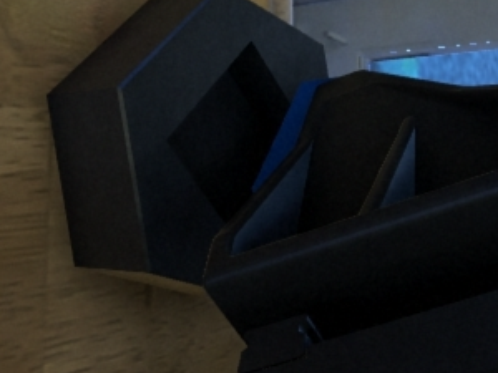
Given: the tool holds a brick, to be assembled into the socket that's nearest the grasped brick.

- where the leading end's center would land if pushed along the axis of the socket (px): x=245, y=180
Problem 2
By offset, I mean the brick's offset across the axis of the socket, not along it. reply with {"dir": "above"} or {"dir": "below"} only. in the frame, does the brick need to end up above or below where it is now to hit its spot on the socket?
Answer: {"dir": "above"}
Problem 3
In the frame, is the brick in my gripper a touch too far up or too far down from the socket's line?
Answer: down
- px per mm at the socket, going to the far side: 2.9
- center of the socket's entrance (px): x=248, y=144
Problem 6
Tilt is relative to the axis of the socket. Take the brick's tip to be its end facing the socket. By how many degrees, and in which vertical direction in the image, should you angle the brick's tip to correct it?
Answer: 4° up
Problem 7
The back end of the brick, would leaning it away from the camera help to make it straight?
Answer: No
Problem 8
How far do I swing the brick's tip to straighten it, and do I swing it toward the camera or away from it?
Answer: 8°, away from the camera
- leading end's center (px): x=310, y=180
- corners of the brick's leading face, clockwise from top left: x=301, y=81, x=359, y=172, x=319, y=281, x=249, y=189
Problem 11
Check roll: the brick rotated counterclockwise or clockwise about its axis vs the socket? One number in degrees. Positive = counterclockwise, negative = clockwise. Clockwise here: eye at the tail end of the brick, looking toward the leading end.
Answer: 5
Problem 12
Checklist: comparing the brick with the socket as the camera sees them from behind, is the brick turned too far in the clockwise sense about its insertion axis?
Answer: No
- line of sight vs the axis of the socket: 45°
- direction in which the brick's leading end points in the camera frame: [-0.88, 0.15, 0.44]
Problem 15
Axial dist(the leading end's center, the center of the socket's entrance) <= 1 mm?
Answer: no
